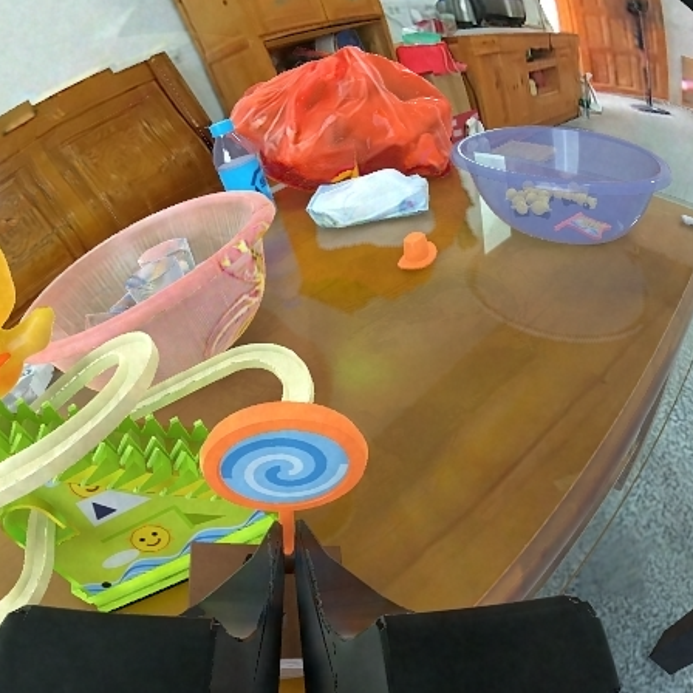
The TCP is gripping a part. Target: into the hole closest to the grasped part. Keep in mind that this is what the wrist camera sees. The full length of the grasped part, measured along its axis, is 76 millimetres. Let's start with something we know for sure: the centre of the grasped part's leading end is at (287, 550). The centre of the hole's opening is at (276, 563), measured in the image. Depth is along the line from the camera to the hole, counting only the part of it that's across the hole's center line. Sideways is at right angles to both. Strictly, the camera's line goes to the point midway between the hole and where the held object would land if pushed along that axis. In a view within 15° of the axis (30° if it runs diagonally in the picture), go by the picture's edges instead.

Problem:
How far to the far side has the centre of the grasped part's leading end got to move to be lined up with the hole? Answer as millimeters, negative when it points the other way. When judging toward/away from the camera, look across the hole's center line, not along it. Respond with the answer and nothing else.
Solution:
-5.6
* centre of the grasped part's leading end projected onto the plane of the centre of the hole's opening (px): (286, 552)
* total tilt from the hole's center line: 12 degrees
